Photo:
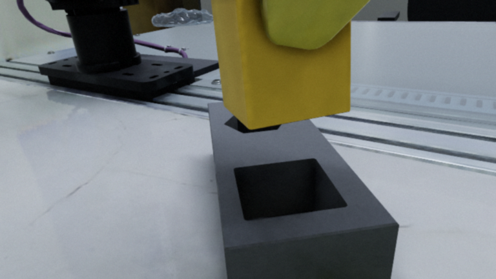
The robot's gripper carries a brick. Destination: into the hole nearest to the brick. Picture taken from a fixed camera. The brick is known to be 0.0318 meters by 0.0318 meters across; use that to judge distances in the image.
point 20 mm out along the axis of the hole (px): (283, 134)
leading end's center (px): (281, 108)
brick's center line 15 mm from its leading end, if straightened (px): (280, 62)
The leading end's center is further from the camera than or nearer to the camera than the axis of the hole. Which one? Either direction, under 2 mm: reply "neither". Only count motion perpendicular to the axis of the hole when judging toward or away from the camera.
neither
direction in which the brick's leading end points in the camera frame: [0.09, 0.94, 0.34]
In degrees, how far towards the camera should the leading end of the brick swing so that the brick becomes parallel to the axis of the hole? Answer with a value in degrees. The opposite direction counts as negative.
-5
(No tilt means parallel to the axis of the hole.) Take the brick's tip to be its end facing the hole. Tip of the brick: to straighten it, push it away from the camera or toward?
Away
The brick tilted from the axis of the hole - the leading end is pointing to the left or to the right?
right
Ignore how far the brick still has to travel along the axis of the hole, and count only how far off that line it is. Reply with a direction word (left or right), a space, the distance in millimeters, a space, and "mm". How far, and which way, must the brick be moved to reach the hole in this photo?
right 0.6 mm
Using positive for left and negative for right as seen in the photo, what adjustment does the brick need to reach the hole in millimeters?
-0.6 mm
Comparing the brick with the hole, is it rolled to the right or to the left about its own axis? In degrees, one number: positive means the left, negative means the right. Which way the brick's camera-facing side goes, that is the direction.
-9
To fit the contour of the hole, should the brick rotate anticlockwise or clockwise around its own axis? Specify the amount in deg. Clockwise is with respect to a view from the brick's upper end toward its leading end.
clockwise, 9 deg
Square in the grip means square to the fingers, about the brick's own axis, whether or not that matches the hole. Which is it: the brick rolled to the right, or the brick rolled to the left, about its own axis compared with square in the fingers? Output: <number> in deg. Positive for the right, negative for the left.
10
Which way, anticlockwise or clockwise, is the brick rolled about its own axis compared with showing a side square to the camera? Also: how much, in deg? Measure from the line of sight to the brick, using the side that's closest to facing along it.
anticlockwise, 21 deg
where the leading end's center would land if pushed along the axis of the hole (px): (283, 184)
